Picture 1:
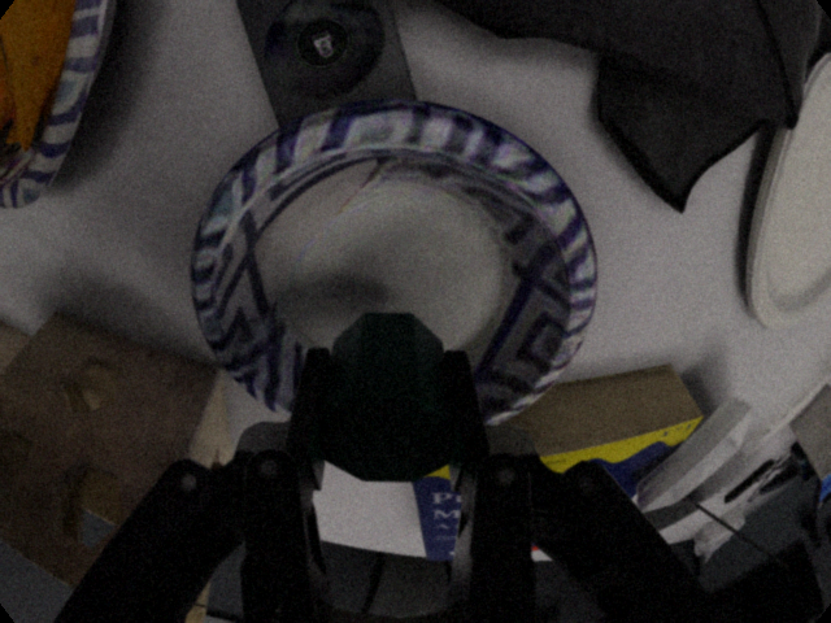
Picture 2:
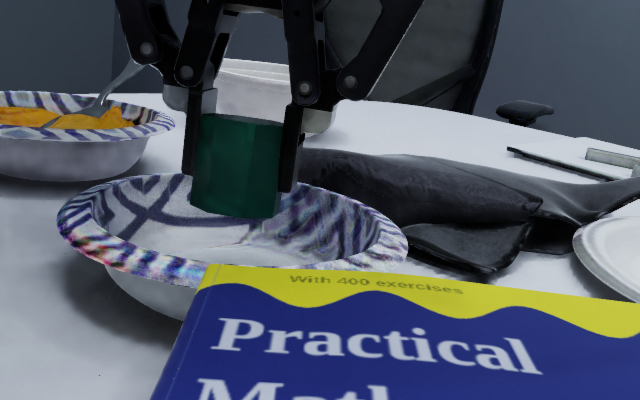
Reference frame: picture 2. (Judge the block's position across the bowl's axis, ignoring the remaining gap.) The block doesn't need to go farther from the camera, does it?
Yes, it does.
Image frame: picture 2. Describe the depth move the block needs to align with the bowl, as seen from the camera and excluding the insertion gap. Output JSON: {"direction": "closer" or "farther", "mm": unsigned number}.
{"direction": "farther", "mm": 6}
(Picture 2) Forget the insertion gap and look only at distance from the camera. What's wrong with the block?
Too close to the camera.
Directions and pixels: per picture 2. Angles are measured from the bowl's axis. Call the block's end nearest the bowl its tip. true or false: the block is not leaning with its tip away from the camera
true
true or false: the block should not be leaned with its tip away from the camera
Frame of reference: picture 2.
false
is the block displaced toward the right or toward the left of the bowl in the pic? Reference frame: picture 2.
toward the left
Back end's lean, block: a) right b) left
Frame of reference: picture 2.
a
